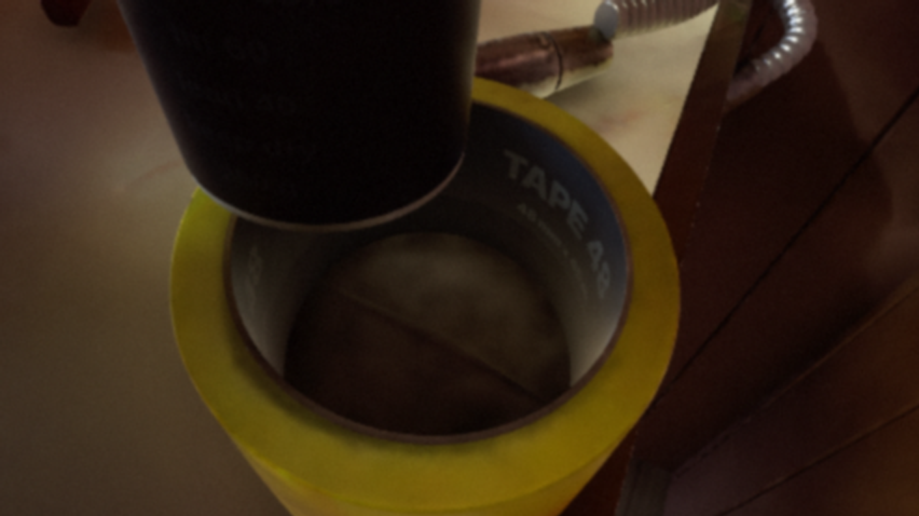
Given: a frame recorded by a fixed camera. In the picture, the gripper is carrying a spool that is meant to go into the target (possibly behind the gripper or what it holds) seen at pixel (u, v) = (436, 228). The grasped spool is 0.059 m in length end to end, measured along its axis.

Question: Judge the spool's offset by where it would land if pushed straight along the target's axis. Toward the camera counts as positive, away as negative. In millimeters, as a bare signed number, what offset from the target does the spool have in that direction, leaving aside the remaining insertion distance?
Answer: -16.0
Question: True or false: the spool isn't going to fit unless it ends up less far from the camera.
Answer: True
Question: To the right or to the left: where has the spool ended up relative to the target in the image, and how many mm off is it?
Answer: To the left, 18.6 mm
